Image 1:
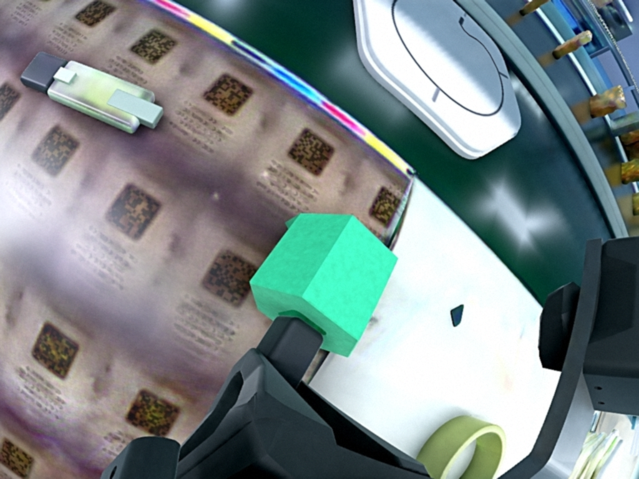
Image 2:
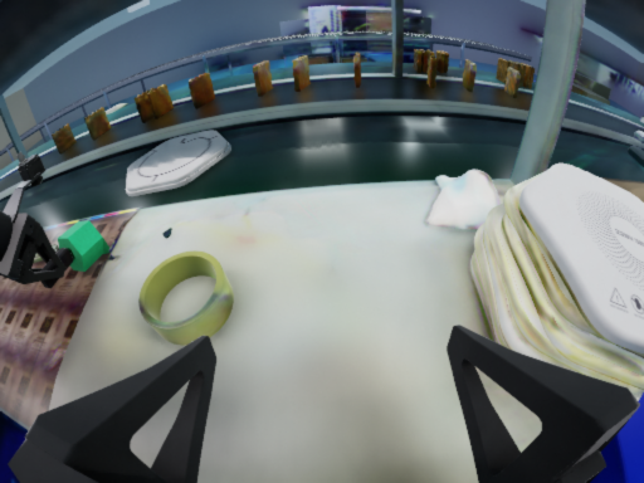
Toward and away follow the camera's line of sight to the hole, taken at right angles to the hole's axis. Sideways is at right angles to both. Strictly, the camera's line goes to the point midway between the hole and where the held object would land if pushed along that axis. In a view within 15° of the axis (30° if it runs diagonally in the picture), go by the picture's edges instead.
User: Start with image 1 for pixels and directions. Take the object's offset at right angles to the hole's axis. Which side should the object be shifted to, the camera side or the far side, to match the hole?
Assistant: The far side, 4.2 mm.
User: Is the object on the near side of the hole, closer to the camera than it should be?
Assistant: Yes
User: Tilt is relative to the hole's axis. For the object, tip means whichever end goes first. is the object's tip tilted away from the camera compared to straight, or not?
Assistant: no
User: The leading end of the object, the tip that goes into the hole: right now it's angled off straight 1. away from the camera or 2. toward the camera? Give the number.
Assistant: 2
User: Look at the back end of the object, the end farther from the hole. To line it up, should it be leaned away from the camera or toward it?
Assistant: Toward it
